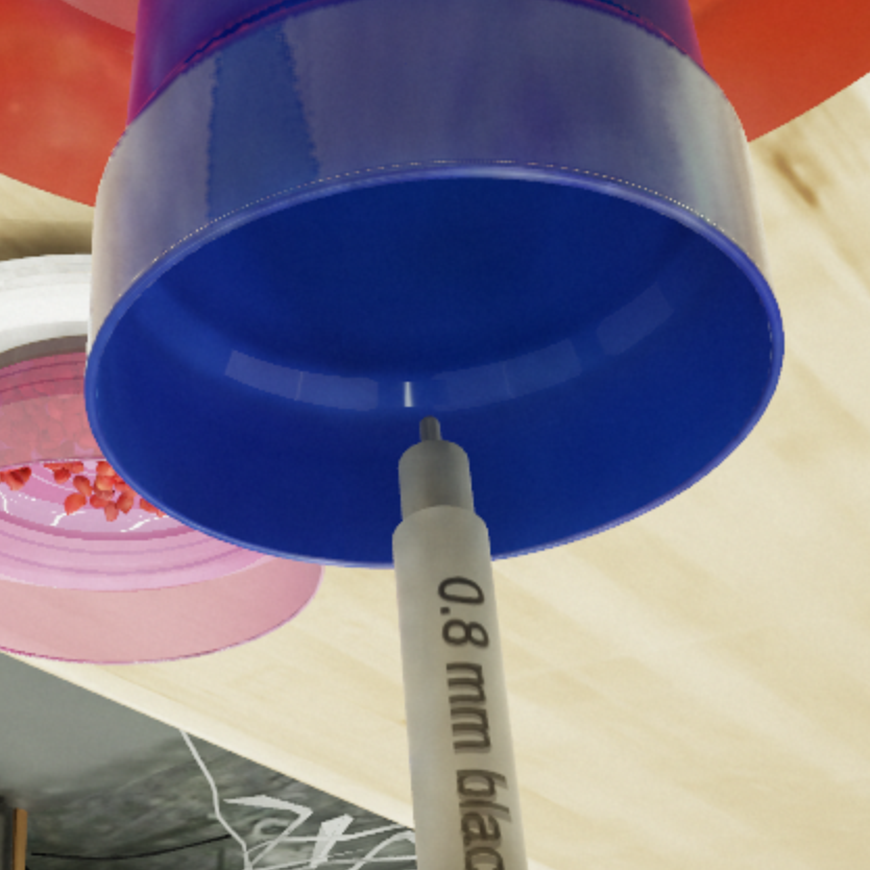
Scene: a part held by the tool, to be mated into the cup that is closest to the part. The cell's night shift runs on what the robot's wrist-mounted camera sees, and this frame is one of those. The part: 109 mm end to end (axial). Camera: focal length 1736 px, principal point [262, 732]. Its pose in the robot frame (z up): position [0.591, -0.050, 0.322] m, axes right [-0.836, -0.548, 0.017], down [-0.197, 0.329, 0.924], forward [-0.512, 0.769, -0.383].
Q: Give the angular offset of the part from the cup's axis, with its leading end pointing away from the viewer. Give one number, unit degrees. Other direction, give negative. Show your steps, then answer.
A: If it were straight, the part would be seen about 58° from end-on
It's seen about 44° from end-on
Its back end leans 58 - 44 = 14° toward the viewer, so its leading end points away from the viewer
=> 14

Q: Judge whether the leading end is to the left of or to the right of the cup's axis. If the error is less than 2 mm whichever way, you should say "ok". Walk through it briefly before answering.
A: Leading end at [428, 418], cup at [429, 401]
Gap along the axis ≈ 2.3 mm
Pushed straight in, it lands at [427, 403]
Its miss has a component of 1.5 px to the left
Scale that way ≈ 7.82 px/mm
Offset = 1.5 / 7.82 = 0.2 mm
=> ok

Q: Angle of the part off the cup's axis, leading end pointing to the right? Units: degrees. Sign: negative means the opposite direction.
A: -1

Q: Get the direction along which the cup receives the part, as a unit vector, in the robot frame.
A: [0.00, 0.00, -1.00]

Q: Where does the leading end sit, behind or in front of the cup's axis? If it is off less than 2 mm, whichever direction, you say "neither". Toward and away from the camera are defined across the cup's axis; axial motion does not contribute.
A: neither

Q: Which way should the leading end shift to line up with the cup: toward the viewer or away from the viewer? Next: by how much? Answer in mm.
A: Toward, 0.3 mm

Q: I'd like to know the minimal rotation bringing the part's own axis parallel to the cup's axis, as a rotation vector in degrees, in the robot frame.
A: [-11, -8, 0]

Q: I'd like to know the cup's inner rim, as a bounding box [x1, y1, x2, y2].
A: [95, 176, 773, 559]

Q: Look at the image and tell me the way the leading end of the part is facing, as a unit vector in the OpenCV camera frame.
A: [-0.01, -0.81, 0.59]

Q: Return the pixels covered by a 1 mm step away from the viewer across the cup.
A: 4.3

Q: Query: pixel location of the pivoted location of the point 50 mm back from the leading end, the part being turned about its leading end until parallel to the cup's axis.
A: [451, 783]
